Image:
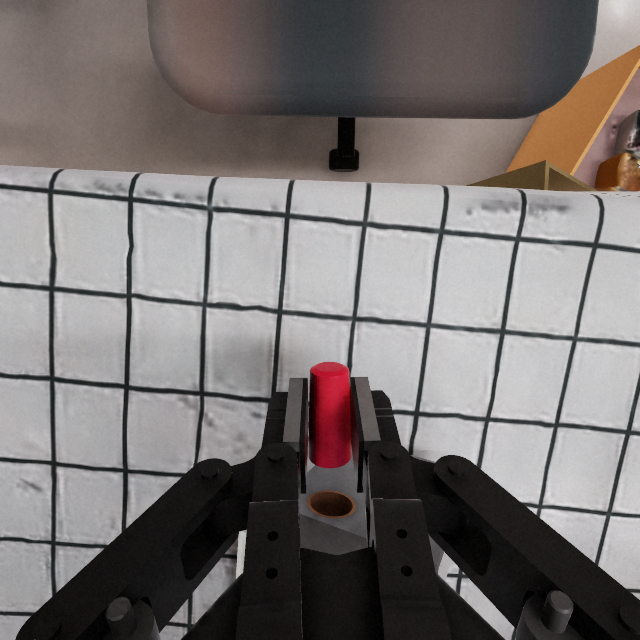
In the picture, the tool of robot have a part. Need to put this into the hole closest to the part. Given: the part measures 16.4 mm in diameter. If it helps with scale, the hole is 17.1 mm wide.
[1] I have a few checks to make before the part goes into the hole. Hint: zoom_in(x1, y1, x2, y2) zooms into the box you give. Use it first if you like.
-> zoom_in(190, 320, 450, 580)
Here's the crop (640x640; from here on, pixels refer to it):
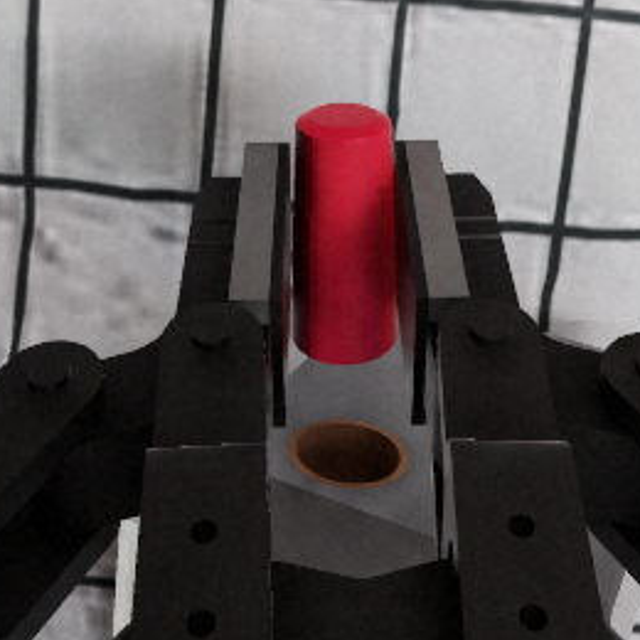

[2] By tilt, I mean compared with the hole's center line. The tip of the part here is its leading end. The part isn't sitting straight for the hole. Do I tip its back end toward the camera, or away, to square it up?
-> Away

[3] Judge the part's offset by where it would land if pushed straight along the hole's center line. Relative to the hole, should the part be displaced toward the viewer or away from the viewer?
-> Away from the viewer

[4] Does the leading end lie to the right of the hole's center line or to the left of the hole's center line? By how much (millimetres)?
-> 2.5 mm left

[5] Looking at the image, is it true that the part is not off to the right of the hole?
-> Yes

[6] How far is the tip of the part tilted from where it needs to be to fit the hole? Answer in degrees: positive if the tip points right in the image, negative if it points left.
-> +5°

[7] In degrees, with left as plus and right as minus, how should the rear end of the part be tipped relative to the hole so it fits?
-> -5°

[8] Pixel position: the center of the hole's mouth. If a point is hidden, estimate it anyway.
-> [348, 452]

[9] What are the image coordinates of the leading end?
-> [344, 336]

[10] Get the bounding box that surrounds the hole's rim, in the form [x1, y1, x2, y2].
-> [295, 423, 400, 483]

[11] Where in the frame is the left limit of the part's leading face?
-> [291, 334]

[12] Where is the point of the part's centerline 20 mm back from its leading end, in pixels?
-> [343, 219]

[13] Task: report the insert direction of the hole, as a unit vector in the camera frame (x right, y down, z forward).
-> [-0.09, 0.98, 0.18]

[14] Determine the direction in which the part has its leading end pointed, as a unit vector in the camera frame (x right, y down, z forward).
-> [0.01, 0.96, 0.29]

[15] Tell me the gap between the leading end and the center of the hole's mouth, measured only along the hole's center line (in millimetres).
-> 23.0

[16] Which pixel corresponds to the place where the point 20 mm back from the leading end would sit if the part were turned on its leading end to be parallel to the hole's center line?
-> [356, 214]

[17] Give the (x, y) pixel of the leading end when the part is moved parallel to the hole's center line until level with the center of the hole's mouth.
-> [330, 470]
